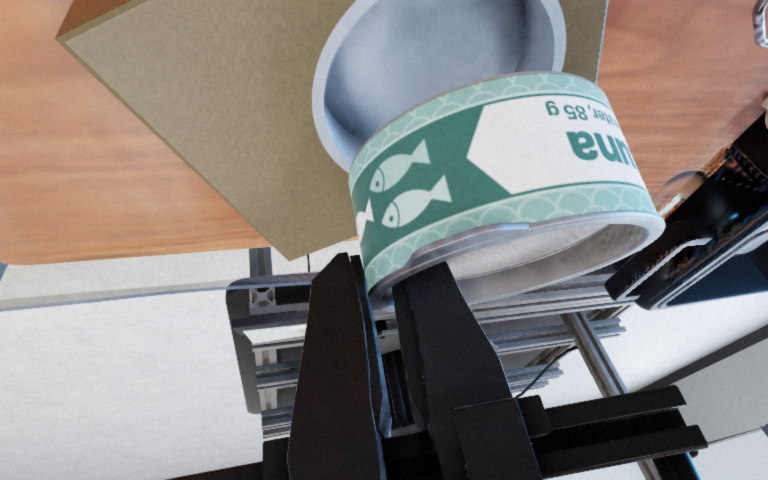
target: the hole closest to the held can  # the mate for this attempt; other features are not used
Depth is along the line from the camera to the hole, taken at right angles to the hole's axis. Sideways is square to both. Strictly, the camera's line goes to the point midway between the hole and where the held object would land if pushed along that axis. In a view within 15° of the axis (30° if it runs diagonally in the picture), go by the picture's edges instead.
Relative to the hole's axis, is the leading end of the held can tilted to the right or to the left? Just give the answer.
Right
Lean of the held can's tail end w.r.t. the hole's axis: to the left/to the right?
Left
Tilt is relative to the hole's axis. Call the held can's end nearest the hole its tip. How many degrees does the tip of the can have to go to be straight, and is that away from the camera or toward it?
14°, away from the camera
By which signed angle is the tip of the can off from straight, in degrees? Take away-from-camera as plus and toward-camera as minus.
-14°
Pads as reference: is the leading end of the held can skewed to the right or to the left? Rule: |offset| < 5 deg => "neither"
neither
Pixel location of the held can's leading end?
x=470, y=158
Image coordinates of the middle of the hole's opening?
x=439, y=99
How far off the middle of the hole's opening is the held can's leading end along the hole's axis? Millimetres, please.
25.9 mm
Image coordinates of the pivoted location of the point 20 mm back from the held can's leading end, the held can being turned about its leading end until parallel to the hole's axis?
x=500, y=217
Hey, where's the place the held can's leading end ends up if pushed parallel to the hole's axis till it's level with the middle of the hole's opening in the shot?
x=441, y=99
